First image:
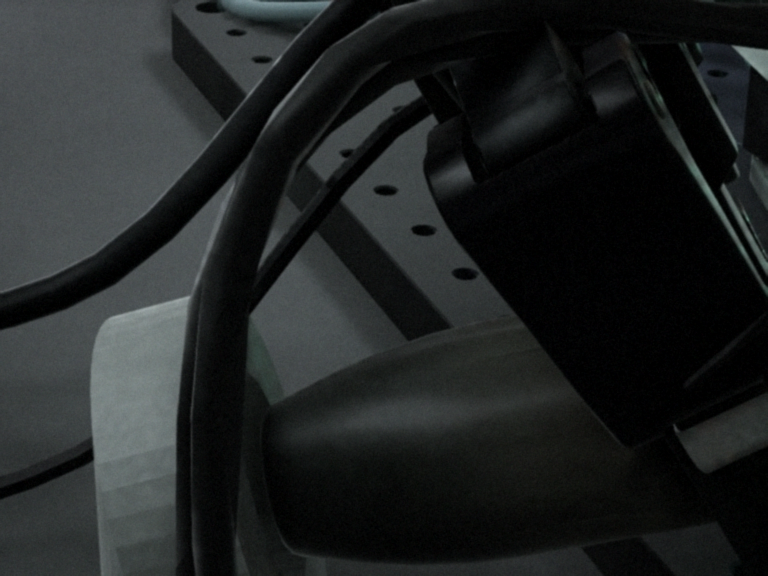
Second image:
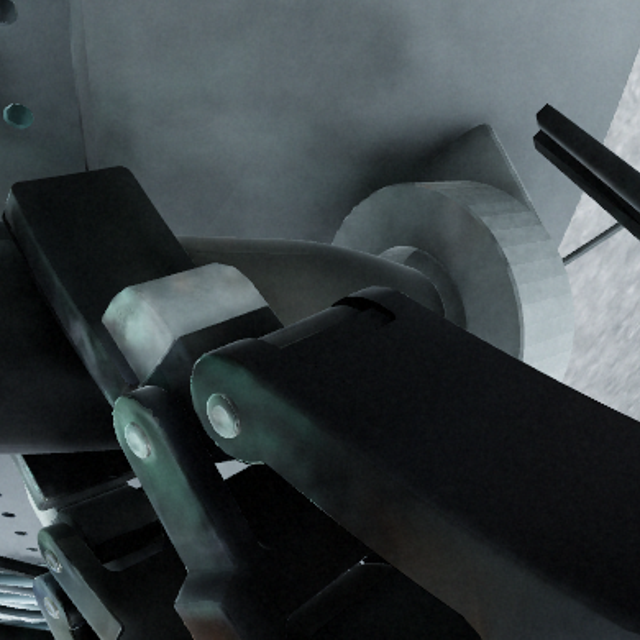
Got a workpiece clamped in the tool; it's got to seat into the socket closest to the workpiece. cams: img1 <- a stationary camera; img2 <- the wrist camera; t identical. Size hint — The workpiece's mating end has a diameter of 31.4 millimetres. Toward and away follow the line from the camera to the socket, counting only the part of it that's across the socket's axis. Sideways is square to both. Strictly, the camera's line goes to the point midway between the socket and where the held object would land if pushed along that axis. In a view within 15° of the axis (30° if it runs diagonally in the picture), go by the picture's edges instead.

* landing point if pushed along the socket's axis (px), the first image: [270, 483]
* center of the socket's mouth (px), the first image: [272, 479]
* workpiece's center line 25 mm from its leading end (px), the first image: [423, 453]
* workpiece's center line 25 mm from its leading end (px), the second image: [323, 330]
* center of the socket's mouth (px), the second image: [406, 323]
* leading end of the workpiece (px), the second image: [410, 321]
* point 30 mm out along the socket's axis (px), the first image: [445, 435]
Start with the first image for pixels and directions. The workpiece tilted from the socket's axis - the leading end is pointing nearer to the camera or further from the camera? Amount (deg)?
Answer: 0°
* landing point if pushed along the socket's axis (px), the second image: [414, 320]
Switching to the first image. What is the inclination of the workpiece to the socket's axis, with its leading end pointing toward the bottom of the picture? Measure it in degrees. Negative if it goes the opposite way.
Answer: -3
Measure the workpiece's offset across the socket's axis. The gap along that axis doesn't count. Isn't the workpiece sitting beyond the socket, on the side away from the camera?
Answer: No
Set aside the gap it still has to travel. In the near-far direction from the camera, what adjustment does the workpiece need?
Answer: Move it farther from the camera.
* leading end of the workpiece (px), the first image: [277, 481]
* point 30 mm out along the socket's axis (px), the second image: [302, 342]
